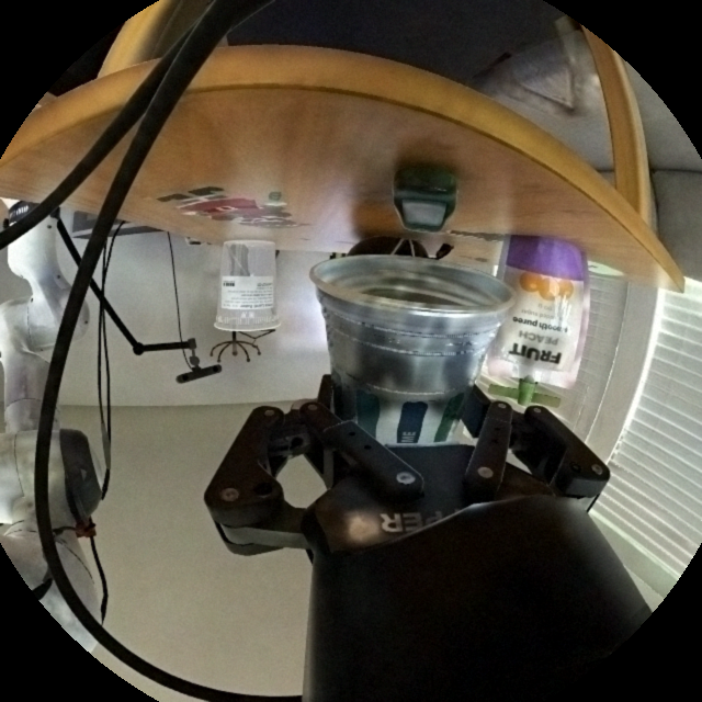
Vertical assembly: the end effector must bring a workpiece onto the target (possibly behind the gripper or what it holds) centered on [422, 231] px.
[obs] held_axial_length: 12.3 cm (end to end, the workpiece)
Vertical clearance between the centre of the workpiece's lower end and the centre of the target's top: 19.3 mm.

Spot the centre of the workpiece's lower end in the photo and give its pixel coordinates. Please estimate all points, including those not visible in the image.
(414, 271)
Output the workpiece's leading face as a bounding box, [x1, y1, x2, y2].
[309, 253, 517, 307]
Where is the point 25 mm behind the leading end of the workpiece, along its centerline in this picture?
(409, 320)
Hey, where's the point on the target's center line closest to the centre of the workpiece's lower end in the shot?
(418, 271)
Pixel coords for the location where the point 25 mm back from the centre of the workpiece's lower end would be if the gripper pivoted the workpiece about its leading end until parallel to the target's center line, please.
(409, 323)
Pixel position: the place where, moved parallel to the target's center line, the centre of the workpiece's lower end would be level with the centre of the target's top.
(417, 230)
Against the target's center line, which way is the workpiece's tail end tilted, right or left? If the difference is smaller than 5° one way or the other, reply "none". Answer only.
none
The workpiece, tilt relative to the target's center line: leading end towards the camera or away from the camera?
towards
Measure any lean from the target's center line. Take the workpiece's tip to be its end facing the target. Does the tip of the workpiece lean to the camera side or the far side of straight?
It leans to the camera side, by 13°.
